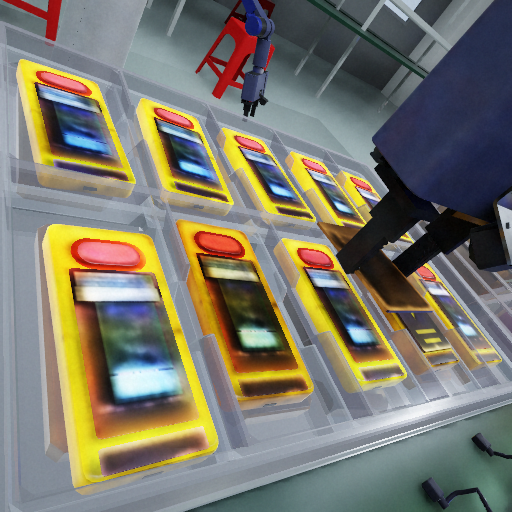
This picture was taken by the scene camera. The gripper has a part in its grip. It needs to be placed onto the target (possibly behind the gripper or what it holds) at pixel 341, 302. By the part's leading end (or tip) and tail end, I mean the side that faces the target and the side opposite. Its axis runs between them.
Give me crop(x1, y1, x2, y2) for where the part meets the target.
crop(210, 150, 480, 420)
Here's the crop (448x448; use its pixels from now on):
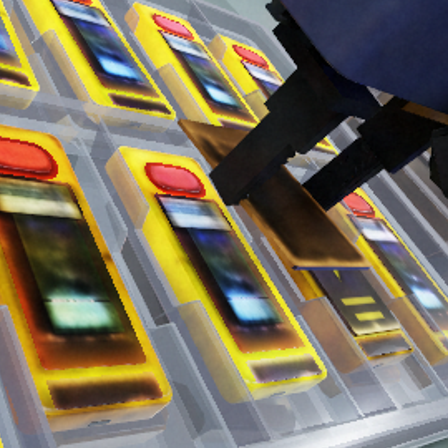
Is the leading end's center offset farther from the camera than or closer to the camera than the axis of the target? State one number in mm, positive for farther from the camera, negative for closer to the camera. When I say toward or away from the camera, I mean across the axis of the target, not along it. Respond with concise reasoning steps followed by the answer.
Leading end at [269, 192], target at [218, 252]
Gap along the axis ≈ 37.6 mm
Pushed straight on, it lands at [214, 245]
Its miss has a component of 2.1 px farther from the camera
Scale that way ≈ 1.08 px/mm
Offset = 2.1 / 1.08 = 1.9 mm
So: +1.9
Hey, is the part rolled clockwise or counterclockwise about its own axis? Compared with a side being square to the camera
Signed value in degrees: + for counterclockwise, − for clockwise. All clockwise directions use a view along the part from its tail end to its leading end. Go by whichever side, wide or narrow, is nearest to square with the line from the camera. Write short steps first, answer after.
Across its leading end, its midline runs from [216, 128] to [333, 269]
Square to the camera, that would run from [190, 131] to [354, 258]
So it's rolled about 30° clockwise
So: -30
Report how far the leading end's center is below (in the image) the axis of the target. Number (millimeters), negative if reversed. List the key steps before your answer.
Leading end at [269, 192], target at [218, 252]
Gap along the axis ≈ 37.6 mm
Pushed straight on, it lands at [214, 245]
Its miss has a component of 8.4 px up in the image
Scale that way ≈ 2.22 px/mm
Offset = 8.4 / 2.22 = 3.8 mm
So: -3.8
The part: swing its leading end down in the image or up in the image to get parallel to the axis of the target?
Up
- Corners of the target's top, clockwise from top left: [117, 143], [196, 156], [333, 375], [250, 389]
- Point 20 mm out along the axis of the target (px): [247, 225]
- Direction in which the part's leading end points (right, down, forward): [-0.46, 0.73, 0.50]
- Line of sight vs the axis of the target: 60°
